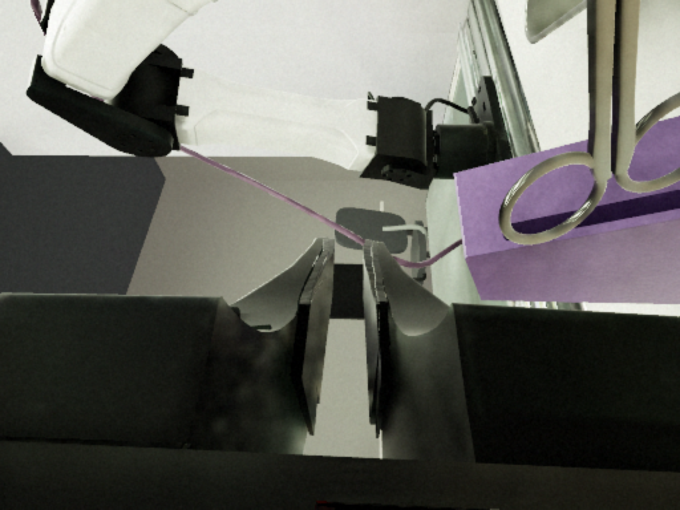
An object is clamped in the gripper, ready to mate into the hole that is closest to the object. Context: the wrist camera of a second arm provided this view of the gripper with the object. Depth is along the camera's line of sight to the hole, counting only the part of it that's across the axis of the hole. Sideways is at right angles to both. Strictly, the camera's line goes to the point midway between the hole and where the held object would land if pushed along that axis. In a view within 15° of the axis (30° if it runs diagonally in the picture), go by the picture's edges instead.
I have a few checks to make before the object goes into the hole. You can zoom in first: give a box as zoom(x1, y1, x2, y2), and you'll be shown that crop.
zoom(340, 0, 680, 340)
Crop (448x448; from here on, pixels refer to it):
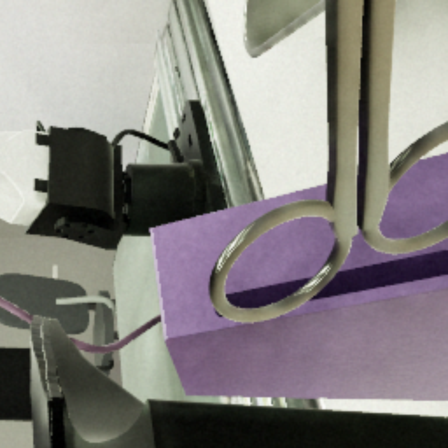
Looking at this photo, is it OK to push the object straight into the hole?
No. Swing the object's tail end 3° to the right and 2° nearer to the camera, pivoting on its leading end. Turn it 18° clockwise, as seen from its tail end. Move the object 0.54 cm further from the camera. Then slide it straight in.
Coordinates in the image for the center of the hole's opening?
(358,279)
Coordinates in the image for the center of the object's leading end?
(356,276)
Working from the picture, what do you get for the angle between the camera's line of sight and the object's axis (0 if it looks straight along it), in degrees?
37
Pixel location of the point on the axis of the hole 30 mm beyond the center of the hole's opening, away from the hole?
(370,185)
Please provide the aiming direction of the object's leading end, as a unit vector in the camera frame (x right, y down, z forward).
[0.45, 0.53, 0.72]
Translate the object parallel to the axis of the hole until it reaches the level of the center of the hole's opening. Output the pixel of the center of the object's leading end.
(353,299)
